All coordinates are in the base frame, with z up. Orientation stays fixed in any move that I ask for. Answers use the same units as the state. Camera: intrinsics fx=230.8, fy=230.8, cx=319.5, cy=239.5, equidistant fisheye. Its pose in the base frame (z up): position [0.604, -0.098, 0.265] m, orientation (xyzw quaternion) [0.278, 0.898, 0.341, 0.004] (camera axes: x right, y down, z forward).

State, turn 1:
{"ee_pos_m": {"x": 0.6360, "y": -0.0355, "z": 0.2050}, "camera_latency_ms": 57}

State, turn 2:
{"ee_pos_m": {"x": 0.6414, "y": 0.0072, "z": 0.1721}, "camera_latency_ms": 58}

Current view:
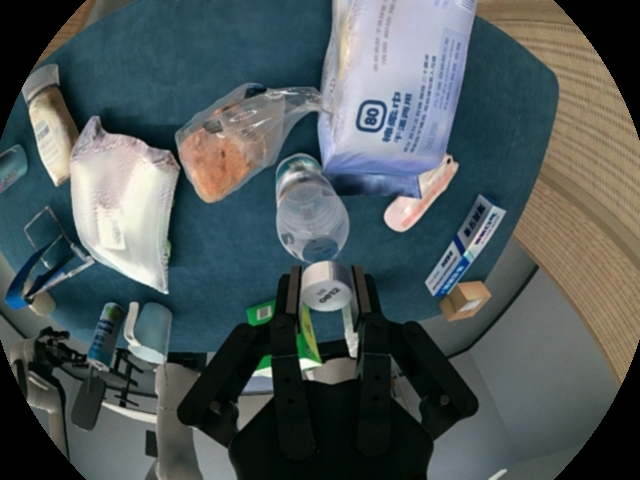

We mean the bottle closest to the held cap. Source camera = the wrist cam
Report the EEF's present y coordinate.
0.0072
